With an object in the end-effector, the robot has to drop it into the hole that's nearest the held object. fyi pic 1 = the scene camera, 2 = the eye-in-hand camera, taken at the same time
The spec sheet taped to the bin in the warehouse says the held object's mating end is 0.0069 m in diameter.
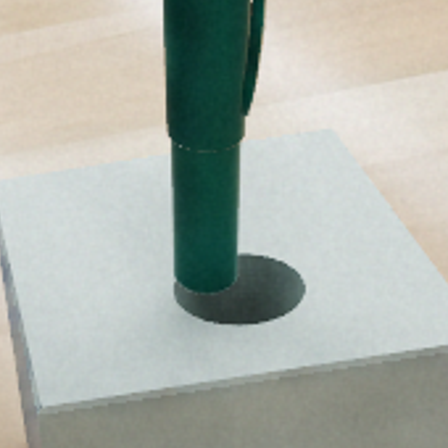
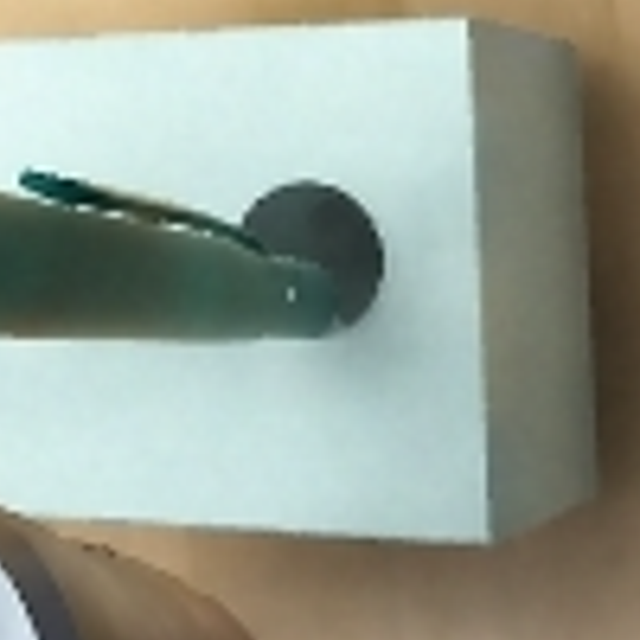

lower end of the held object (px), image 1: [205, 278]
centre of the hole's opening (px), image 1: [238, 288]
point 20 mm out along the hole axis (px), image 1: [223, 100]
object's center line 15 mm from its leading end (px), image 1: [206, 141]
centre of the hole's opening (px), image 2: [307, 259]
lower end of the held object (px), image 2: [303, 300]
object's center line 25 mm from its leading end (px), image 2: [206, 288]
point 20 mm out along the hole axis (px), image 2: [215, 265]
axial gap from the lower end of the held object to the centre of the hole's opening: 1.8 mm
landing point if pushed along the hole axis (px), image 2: [310, 299]
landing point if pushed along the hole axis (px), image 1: [206, 294]
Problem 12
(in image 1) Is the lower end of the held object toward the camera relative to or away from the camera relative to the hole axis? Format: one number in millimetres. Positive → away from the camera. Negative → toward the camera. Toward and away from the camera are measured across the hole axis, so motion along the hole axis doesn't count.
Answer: -0.8
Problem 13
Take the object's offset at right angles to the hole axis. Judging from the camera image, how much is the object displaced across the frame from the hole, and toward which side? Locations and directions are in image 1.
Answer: 3.0 mm toward the left
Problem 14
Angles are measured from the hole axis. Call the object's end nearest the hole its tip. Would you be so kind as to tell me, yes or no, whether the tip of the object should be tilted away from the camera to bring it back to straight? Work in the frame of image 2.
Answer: No
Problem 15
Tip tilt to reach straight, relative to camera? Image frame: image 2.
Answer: 4° toward the camera.
